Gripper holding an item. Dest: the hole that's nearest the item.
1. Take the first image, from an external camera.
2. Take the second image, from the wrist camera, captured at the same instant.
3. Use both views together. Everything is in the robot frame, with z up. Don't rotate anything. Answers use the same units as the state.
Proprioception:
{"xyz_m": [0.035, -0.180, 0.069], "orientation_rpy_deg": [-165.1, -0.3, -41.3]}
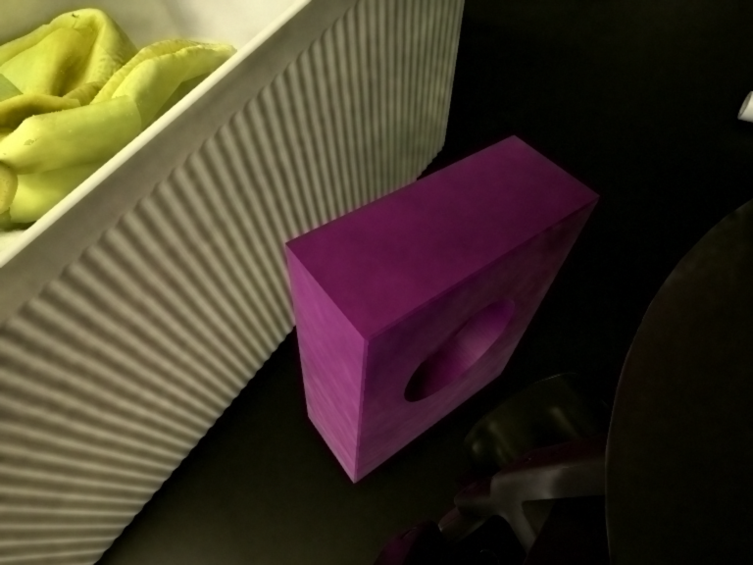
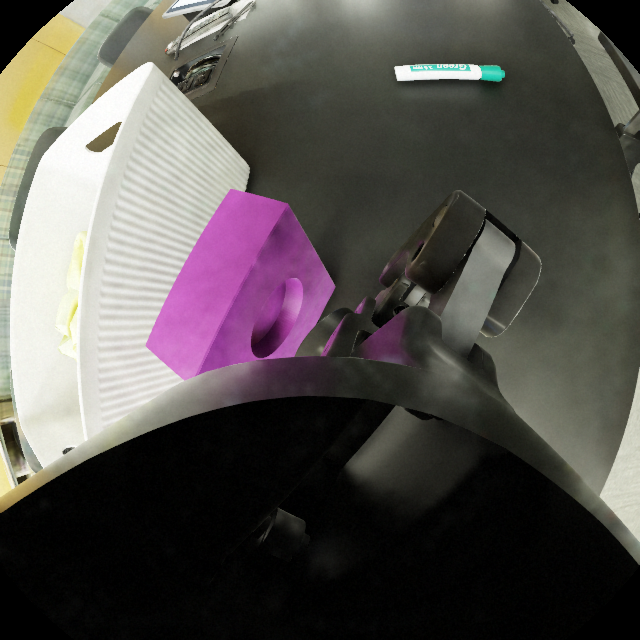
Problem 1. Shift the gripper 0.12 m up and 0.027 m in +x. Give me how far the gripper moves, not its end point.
[0.027, 0.000, 0.120]
